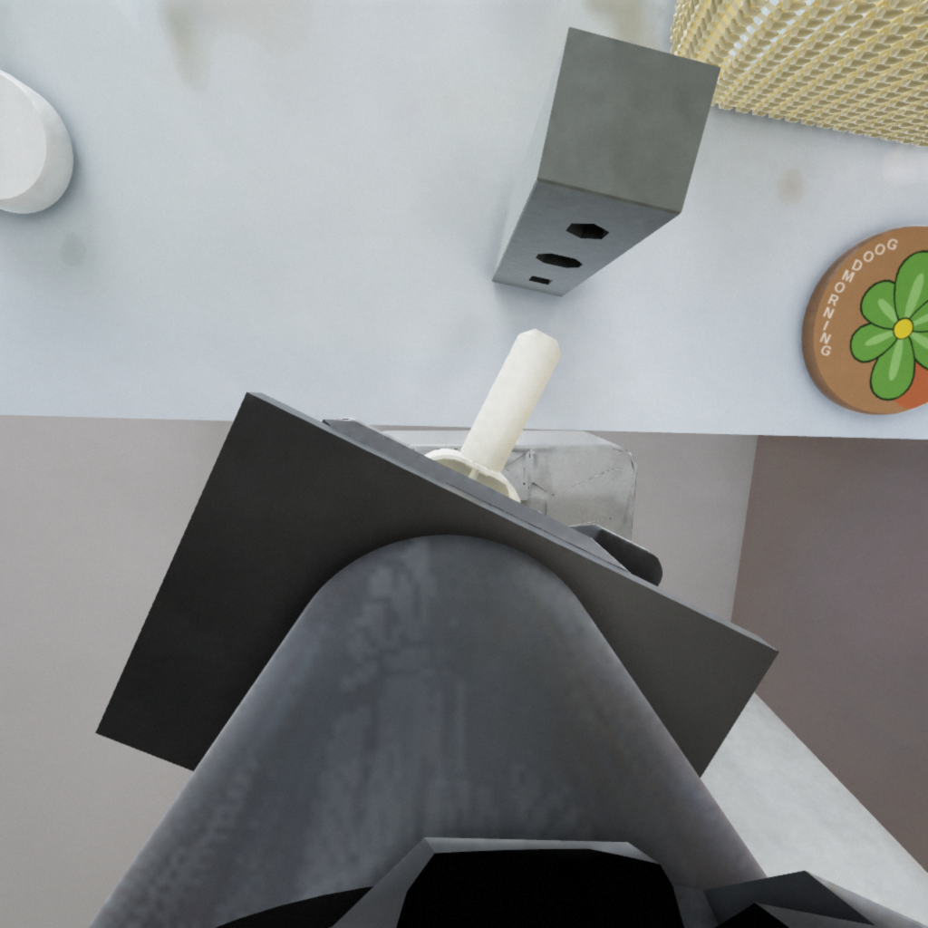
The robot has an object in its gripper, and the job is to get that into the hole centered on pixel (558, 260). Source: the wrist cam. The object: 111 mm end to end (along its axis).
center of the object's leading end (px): (544, 335)
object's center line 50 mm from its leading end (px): (483, 456)
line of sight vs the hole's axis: 74°
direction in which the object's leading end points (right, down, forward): [0.45, -0.89, -0.10]

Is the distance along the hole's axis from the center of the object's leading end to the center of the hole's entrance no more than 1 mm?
no
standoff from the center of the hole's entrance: 0.0307 m
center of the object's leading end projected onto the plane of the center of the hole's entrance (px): (564, 247)
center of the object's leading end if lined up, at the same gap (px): (540, 340)

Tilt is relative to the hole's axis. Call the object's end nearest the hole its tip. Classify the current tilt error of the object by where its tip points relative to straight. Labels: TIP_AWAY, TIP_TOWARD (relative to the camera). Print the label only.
TIP_AWAY

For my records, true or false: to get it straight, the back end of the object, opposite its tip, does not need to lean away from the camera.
False

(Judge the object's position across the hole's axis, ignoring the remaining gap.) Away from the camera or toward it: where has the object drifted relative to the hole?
Toward it

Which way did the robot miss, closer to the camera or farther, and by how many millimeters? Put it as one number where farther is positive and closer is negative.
-16.7 mm

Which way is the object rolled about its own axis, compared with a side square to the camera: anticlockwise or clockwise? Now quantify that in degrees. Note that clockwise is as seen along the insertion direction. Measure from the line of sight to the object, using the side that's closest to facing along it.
clockwise, 8°
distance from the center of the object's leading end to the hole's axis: 0.0168 m
